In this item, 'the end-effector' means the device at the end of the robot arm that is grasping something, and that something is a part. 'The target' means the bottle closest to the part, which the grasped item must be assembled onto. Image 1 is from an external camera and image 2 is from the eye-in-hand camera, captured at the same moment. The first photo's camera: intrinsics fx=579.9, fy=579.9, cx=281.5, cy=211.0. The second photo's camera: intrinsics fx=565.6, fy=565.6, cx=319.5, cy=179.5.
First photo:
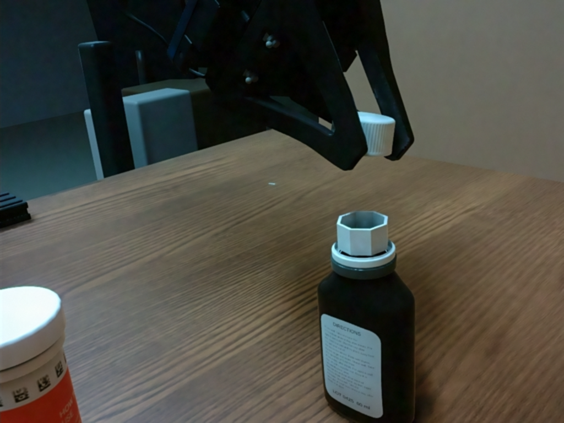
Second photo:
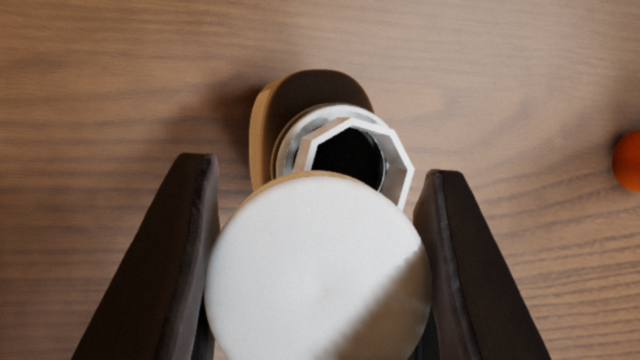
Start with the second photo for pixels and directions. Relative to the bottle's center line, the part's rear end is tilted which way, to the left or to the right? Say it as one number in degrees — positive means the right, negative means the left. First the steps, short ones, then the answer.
Leading end at (315, 267)
10 mm back along its center line: (317, 281)
If it were straight, that would be at (329, 287)
The difference has a component of 11.4 px to the left
At about 7.28 px/mm, that's 11.4 / 7.28 = 1.6 mm
Its rear end leans asin(1.6 / 10) = 9° that way, so its leading end points to the right
Answer: -9
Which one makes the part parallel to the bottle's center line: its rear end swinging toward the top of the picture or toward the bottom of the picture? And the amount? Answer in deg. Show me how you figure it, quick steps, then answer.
Leading end at (315, 267)
10 mm back along its center line: (317, 281)
If it were straight, that would be at (329, 287)
The difference has a component of 6.2 px toward the top of the picture
At about 7.21 px/mm, that's 6.2 / 7.21 = 0.9 mm
Its rear end leans asin(0.9 / 10) = 5° that way, so its leading end points toward the bottom of the picture
Answer: Down, 5 deg
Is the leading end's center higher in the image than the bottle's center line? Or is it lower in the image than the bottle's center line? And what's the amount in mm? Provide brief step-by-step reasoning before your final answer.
Leading end at (315, 267), bottle at (358, 177)
Gap along the axis ≈ 28.7 mm
Pushed straight on, it lands at (288, 229)
Its miss has a component of 50.3 px toward the bottom of the picture
Scale that way ≈ 4.87 px/mm
Offset = 50.3 / 4.87 = 10.3 mm
Answer: Lower, 10.3 mm
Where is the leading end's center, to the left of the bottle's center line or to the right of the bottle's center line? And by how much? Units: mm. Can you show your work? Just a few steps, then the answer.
Leading end at (315, 267), bottle at (358, 177)
Gap along the axis ≈ 28.7 mm
Pushed straight on, it lands at (288, 229)
Its miss has a component of 69.8 px to the left
Scale that way ≈ 4.83 px/mm
Offset = 69.8 / 4.83 = 14.5 mm
Answer: Left, 14.5 mm
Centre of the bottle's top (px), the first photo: (362, 220)
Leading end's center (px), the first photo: (359, 149)
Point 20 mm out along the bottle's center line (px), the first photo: (361, 179)
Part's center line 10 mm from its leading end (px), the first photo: (362, 128)
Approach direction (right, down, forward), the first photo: [0.08, 0.93, 0.36]
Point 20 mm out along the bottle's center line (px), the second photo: (388, 190)
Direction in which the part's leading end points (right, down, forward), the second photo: [-0.04, -0.03, 1.00]
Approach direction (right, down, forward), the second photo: [-0.20, -0.12, 0.97]
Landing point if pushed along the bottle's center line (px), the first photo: (361, 206)
